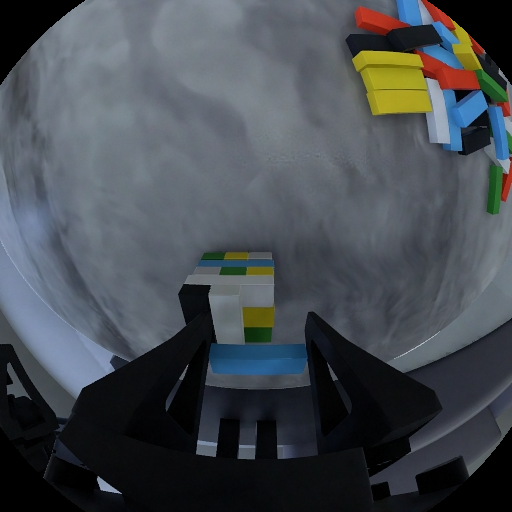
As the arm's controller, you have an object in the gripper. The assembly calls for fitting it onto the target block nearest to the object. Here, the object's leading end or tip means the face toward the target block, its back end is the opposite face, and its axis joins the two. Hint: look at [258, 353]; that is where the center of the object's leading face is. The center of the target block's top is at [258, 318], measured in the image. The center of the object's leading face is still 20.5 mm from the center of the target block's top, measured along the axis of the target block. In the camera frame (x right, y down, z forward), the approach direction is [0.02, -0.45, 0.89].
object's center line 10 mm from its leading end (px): [258, 367]
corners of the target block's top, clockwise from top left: [241, 308], [275, 307], [274, 327], [243, 327]
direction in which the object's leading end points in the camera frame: [0.00, -0.45, 0.89]
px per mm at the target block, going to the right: 1.6
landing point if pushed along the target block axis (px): [258, 327]
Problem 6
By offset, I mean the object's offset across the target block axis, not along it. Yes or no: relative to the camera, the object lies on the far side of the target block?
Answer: Yes
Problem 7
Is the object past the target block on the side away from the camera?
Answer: Yes
